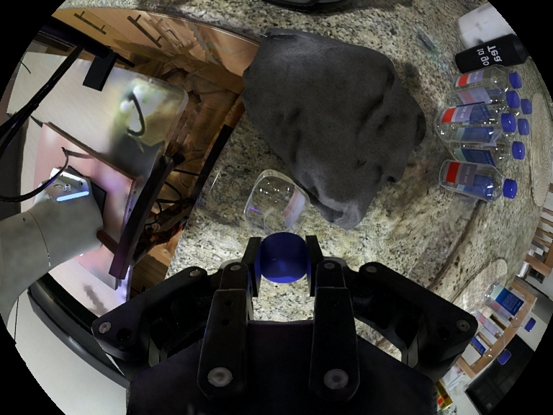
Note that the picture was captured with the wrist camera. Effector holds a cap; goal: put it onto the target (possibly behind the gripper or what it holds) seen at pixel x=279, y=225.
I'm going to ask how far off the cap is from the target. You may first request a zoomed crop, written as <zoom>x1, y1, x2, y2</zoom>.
<zoom>230, 190, 350, 310</zoom>
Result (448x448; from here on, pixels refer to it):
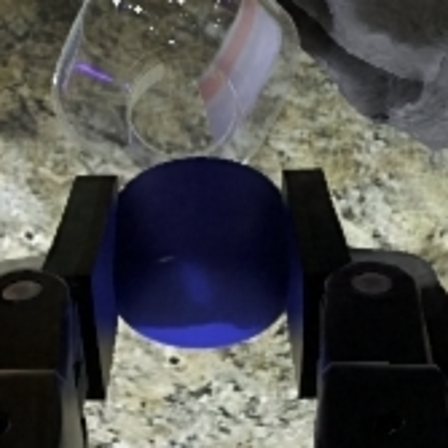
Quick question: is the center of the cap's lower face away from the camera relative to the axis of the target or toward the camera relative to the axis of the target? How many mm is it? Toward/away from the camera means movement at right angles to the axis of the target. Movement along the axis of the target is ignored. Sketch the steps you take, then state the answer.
Leading end at [199, 218], target at [187, 130]
Gap along the axis ≈ 29.9 mm
Pushed straight on, it lands at [189, 158]
Its miss has a component of 27.3 px away from the camera
Scale that way ≈ 4.38 px/mm
Offset = 27.3 / 4.38 = 6.2 mm
So: 6.2 mm away
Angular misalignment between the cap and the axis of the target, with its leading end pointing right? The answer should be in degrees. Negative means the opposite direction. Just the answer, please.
6
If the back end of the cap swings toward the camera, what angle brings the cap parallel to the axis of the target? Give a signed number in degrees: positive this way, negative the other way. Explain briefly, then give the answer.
If it were straight, the cap would be seen about 26° from end-on
It's seen about 48° from end-on
Its back end leans 48 - 26 = 22° away from the camera, so its leading end points toward the camera
So: 22
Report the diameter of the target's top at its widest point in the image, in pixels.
119
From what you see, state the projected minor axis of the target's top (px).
111
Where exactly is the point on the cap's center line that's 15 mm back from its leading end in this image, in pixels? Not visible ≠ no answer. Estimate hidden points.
[201, 285]
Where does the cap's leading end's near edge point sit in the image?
[184, 156]
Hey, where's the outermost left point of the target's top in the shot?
[128, 141]
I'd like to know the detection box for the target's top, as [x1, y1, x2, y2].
[128, 73, 246, 185]
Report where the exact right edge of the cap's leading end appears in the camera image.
[286, 209]
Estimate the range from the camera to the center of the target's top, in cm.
16.3 cm
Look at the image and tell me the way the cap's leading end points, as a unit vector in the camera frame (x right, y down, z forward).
[0.00, -0.60, 0.80]
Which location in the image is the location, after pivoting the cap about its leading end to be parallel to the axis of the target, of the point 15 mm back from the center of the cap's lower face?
[206, 258]
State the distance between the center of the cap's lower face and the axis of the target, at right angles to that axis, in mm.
6.3
